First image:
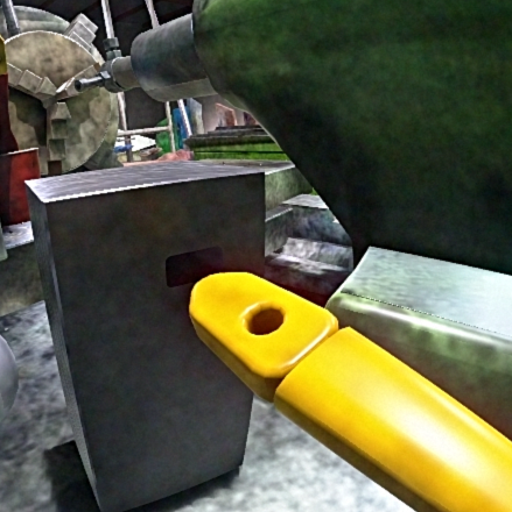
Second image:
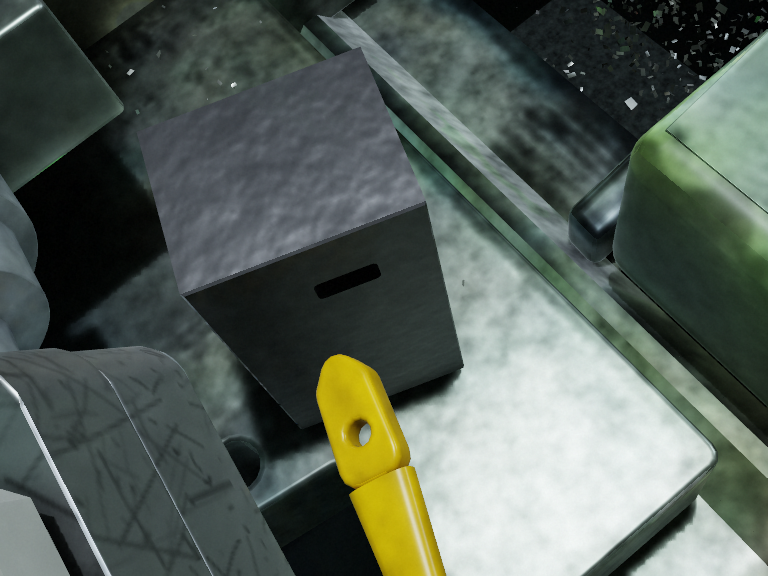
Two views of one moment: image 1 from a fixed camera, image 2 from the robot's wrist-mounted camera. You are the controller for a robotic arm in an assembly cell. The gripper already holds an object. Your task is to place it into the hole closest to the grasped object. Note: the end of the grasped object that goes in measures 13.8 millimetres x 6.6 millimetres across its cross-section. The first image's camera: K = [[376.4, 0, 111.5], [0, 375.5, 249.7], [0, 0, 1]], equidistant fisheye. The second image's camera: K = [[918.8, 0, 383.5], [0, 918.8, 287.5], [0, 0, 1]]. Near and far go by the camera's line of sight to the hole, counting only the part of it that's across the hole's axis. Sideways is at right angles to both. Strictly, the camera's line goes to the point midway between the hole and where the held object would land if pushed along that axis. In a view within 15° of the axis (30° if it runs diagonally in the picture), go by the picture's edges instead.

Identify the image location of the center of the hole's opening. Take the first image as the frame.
(195, 266)
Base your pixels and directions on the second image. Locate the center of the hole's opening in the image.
(347, 281)
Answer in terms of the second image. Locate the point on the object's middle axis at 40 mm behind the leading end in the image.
(404, 545)
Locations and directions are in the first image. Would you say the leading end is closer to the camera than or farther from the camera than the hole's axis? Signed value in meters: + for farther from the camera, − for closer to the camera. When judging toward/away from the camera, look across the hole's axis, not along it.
-0.0069
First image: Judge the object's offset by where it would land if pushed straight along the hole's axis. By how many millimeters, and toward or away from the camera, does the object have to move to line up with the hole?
6.9 mm away from the camera.
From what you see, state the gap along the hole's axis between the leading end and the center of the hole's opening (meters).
0.0166 m
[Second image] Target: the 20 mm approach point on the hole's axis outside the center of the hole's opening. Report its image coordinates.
(377, 363)
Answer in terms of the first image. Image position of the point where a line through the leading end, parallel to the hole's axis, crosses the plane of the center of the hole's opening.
(165, 263)
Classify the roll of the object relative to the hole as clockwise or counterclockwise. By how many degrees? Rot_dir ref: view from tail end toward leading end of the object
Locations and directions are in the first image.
Counterclockwise, 19 deg
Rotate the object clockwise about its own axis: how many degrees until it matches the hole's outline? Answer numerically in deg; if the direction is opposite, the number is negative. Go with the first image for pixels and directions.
+19
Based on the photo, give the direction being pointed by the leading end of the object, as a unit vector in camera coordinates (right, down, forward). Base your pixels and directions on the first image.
[-0.31, -0.27, 0.91]
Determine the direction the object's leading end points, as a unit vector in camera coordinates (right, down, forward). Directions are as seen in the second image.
[-0.34, -0.84, 0.42]
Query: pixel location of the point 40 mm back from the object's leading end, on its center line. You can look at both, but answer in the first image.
(395, 425)
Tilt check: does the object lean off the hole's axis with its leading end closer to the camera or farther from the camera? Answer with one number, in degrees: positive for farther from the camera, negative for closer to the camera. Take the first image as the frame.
-1
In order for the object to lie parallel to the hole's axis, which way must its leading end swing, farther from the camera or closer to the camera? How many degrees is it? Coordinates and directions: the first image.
Farther, 1 deg
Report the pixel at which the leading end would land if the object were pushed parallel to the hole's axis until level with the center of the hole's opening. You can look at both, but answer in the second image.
(313, 289)
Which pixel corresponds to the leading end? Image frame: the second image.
(337, 358)
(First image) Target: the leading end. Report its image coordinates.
(205, 291)
